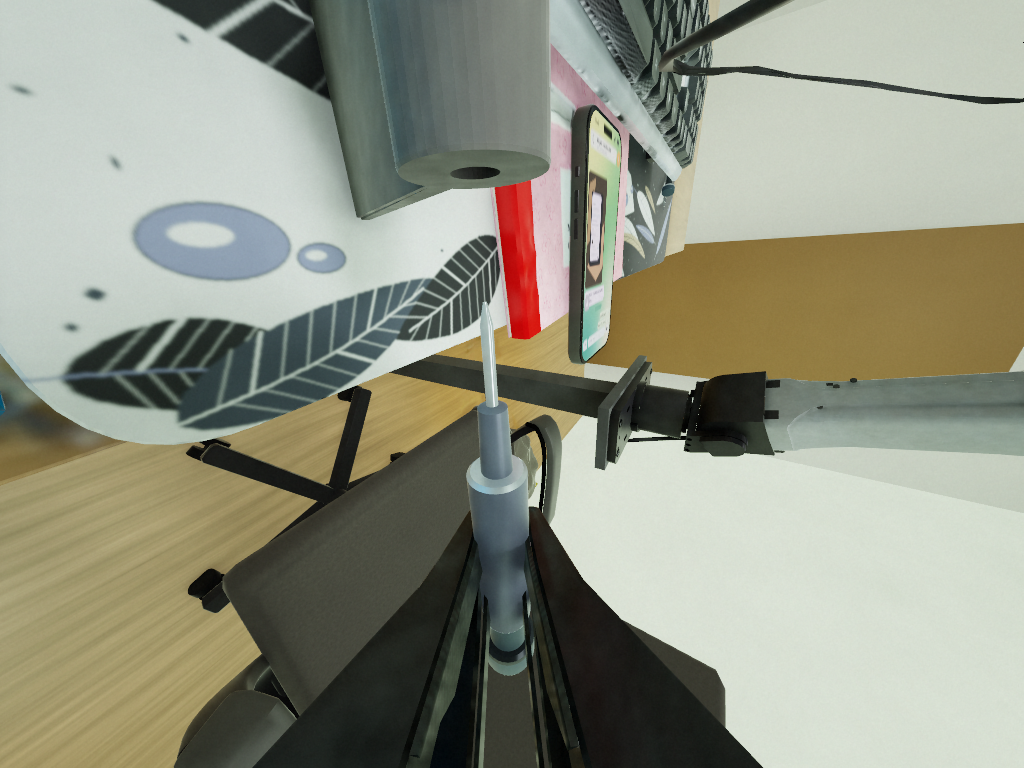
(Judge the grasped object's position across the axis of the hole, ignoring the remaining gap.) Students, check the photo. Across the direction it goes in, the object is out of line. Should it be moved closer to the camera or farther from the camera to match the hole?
Farther
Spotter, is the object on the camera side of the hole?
Yes
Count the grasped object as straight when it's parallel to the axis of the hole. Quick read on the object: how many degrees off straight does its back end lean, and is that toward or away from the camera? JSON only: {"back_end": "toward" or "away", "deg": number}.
{"back_end": "away", "deg": 2}
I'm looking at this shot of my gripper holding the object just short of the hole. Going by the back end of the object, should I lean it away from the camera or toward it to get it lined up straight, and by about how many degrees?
Toward the camera, 2°
